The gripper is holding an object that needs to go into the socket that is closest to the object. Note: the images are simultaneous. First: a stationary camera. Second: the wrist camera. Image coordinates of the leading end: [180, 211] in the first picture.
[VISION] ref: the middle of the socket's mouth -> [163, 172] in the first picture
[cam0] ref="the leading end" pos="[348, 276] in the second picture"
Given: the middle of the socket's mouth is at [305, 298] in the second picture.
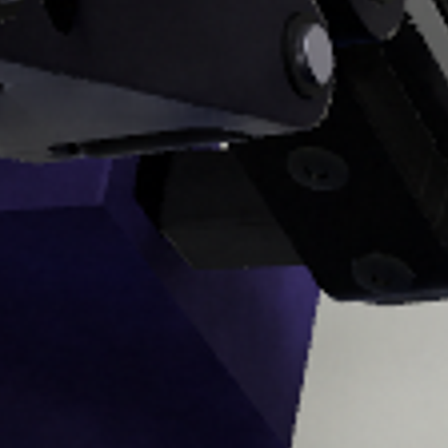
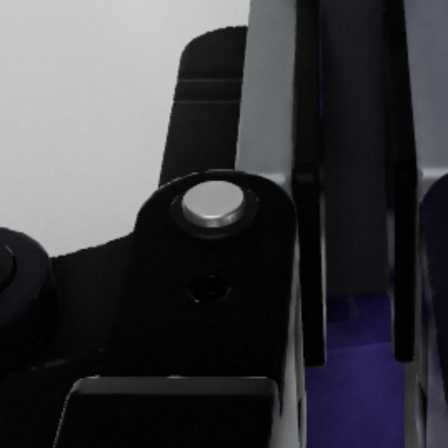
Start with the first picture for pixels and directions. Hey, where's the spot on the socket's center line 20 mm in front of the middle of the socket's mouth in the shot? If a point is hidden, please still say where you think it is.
[364, 159]
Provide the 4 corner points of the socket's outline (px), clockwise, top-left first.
[152, 92], [194, 151], [174, 253], [130, 194]
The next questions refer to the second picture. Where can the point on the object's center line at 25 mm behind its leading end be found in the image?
[342, 88]
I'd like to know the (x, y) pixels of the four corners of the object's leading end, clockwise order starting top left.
[306, 261], [376, 251], [392, 293], [319, 303]
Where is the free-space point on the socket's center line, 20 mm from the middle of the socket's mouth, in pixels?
[299, 152]
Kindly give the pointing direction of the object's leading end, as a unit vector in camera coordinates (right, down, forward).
[0.02, 0.87, 0.50]
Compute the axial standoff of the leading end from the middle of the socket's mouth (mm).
3.0 mm
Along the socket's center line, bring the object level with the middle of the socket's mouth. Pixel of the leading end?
[349, 298]
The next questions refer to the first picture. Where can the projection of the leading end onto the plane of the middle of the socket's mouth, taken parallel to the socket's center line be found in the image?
[150, 213]
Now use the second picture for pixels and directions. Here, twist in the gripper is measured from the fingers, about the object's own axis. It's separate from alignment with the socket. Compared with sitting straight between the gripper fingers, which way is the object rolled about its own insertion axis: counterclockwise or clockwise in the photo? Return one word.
counterclockwise
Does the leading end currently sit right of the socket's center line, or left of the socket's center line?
right
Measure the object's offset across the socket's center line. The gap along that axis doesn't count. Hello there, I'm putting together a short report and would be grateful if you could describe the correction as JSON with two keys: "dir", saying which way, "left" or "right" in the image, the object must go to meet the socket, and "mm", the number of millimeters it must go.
{"dir": "left", "mm": 5.1}
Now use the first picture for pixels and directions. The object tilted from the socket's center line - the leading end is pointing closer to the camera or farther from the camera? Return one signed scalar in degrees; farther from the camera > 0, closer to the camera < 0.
0
